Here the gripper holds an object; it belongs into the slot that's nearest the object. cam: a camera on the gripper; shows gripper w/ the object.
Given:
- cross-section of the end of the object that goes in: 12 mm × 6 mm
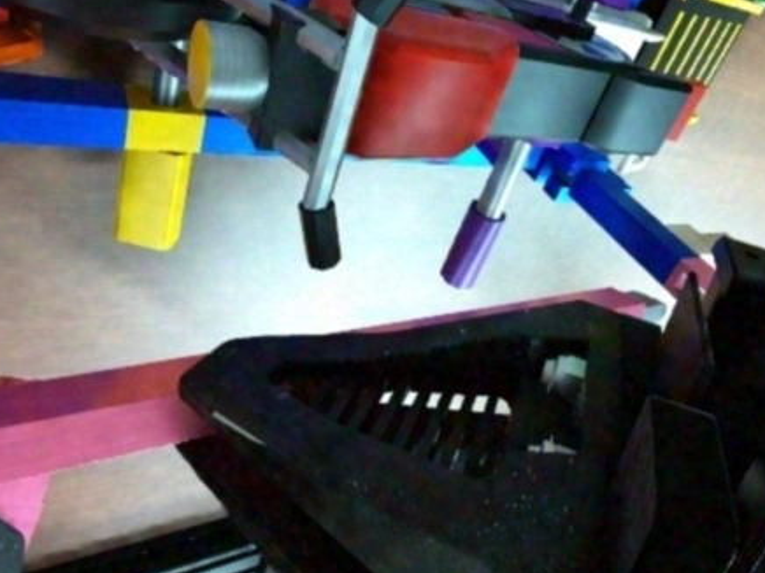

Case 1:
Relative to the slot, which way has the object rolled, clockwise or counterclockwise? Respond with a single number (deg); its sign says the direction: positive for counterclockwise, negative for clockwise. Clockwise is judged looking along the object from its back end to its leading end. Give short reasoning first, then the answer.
Across its leading end, its midline runs from [653, 310] to [655, 297]
Matched to the slot, that would run from [651, 308] to [658, 298]
So it's rolled about 23° counterclockwise
=> +23
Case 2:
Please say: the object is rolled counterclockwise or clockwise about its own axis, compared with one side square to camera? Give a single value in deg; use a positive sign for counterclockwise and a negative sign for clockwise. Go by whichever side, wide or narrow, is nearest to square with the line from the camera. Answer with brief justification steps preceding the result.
Across its leading end, its midline runs from [653, 310] to [655, 297]
Square to the camera, that would run from [656, 310] to [653, 296]
So it's rolled about 29° clockwise
=> -29
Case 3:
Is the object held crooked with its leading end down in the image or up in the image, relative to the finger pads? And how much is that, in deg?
0°
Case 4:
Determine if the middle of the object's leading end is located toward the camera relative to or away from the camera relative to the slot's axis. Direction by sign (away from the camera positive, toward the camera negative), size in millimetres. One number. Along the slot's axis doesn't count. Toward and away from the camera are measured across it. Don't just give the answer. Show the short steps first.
Leading end at [654, 303], slot at [697, 298]
Gap along the axis ≈ 8.1 mm
Pushed straight in, it lands at [670, 301]
Its miss has a component of 27.5 px away from the camera
Scale that way ≈ 2.68 px/mm
Offset = 27.5 / 2.68 = 10.3 mm
=> +10.3
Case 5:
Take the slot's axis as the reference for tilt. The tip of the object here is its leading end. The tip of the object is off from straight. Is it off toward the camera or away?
toward
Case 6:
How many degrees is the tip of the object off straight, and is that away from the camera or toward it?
3°, toward the camera
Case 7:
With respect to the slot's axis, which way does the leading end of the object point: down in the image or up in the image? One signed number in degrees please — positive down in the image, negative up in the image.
-2
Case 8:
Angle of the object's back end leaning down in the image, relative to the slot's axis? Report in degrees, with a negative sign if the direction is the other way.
+2
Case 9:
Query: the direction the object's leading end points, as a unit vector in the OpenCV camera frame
[0.83, -0.02, 0.56]
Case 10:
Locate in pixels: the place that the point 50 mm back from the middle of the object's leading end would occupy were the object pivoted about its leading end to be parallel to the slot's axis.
[538, 322]
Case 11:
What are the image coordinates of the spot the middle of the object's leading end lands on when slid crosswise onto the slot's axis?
[682, 300]
